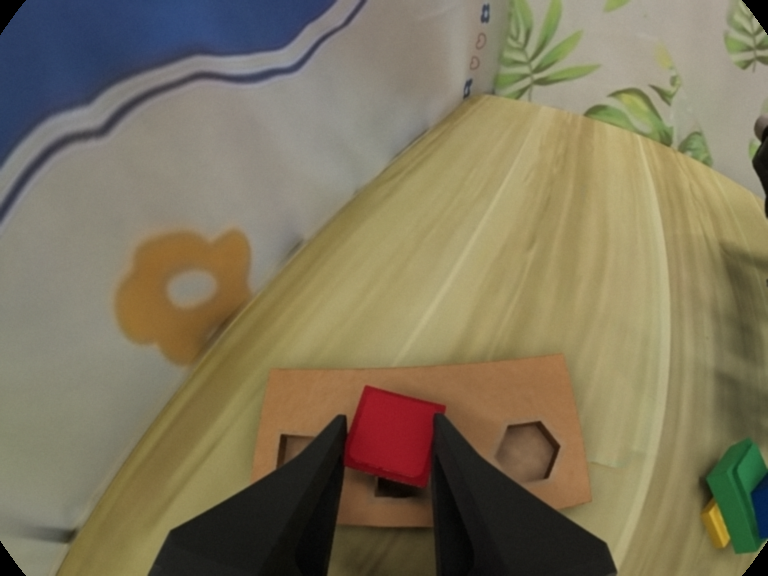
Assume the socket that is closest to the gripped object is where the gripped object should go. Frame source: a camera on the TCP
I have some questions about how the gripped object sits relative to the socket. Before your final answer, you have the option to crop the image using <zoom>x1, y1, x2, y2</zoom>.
<zoom>330, 370, 490, 530</zoom>
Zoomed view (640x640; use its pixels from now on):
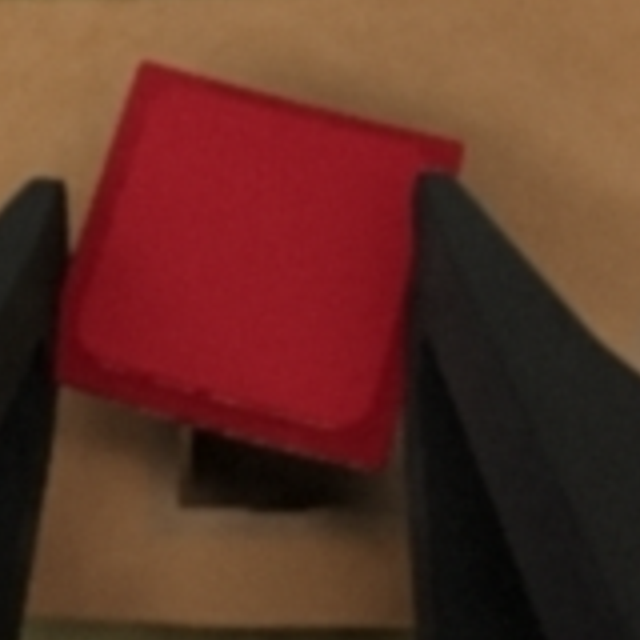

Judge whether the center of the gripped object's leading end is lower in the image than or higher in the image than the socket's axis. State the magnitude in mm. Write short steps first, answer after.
Bottom at (253, 276), socket at (328, 369)
Gap along the axis ≈ 26.1 mm
Pushed straight in, it lands at (277, 322)
Its miss has a component of 49.3 px toward the top of the picture
Scale that way ≈ 8.28 px/mm
Offset = 49.3 / 8.28 = 6.0 mm
=> 6.0 mm higher

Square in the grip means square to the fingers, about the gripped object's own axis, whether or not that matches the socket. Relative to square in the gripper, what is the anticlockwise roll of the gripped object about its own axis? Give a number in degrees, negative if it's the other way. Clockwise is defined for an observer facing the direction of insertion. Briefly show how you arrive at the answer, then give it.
Across its bottom, its midline runs from (96, 231) to (413, 316)
Square in the fingers, that would run from (89, 267) to (418, 279)
So it's rolled about 13° clockwise
=> -13

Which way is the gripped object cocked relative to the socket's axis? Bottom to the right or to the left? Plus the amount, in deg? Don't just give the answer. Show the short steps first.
Bottom at (253, 276)
10 mm back along its center line: (256, 259)
If it were straight, that would be at (242, 254)
The difference has a component of 14.6 px to the right
At about 11.19 px/mm, that's 14.6 / 11.19 = 1.3 mm
Its tail end leans asin(1.3 / 10) = 7° that way, so its bottom points to the left
=> 7° left

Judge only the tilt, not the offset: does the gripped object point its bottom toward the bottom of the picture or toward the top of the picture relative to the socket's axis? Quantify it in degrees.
3° up

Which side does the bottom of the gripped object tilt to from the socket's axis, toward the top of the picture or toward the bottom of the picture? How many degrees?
3° up

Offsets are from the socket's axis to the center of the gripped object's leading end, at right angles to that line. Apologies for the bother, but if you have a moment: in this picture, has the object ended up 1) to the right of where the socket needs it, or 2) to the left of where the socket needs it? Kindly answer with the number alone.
2

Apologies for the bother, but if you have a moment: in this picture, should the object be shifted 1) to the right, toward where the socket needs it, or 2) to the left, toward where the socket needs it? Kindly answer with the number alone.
1

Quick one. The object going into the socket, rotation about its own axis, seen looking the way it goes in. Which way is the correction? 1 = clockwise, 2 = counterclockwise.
2

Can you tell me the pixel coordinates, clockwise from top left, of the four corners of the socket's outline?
(186, 235), (468, 225), (480, 503), (177, 508)

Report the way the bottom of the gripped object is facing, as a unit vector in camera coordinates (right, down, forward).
[0.00, 0.59, 0.81]
